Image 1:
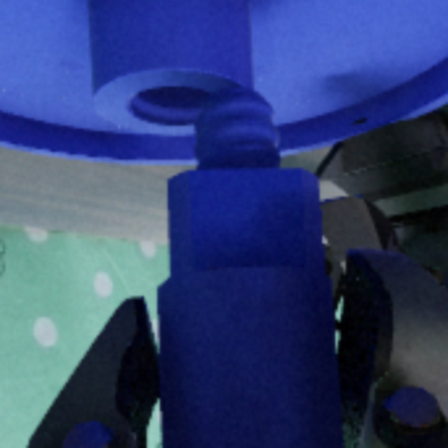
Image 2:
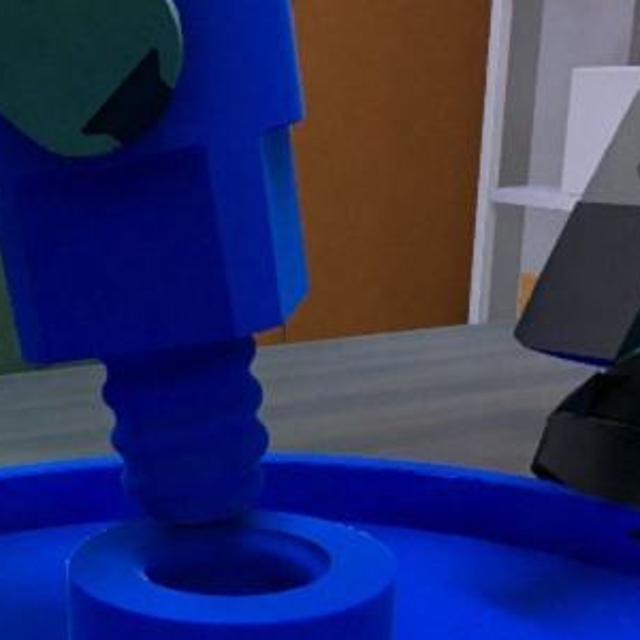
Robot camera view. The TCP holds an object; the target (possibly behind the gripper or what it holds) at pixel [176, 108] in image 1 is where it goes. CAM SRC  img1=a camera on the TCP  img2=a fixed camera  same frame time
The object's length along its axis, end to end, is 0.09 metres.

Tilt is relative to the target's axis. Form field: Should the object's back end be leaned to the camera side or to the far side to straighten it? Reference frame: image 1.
The back end should be leaned 9.3° to the far side.
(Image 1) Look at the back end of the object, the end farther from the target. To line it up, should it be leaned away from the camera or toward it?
Away
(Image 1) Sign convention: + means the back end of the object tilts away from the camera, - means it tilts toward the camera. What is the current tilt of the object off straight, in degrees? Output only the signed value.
-9.3
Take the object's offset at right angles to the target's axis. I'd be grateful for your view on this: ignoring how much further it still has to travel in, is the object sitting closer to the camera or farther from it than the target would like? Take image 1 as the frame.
closer
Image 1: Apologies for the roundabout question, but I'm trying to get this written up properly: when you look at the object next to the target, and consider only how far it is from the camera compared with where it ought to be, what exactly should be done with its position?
Move it farther from the camera
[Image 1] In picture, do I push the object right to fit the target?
No
